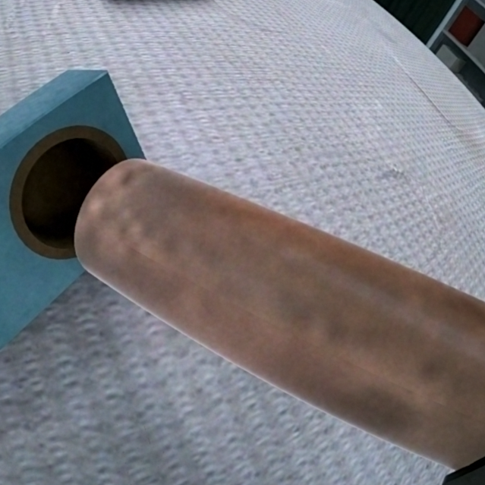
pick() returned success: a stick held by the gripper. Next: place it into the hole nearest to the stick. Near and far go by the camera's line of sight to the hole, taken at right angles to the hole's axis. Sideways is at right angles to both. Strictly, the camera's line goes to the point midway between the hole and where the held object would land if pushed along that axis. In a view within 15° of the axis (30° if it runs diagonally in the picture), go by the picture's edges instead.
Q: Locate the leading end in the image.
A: (120, 217)

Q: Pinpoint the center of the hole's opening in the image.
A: (75, 195)

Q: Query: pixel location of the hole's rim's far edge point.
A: (113, 217)

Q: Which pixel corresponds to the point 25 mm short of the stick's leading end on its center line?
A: (223, 270)

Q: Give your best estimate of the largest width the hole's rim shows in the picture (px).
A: 115

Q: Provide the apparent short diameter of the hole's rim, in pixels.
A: 95

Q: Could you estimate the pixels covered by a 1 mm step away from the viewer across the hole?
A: 3.5

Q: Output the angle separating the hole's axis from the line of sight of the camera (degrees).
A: 34.3

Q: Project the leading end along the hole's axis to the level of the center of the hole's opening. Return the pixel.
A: (87, 198)

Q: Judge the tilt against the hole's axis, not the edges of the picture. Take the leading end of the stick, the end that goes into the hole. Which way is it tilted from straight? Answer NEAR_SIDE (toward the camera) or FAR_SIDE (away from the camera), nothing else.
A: NEAR_SIDE

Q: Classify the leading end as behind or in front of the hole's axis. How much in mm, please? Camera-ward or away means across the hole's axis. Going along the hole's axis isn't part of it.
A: 3.5 mm behind

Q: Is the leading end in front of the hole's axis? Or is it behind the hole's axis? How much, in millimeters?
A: 3.5 mm behind
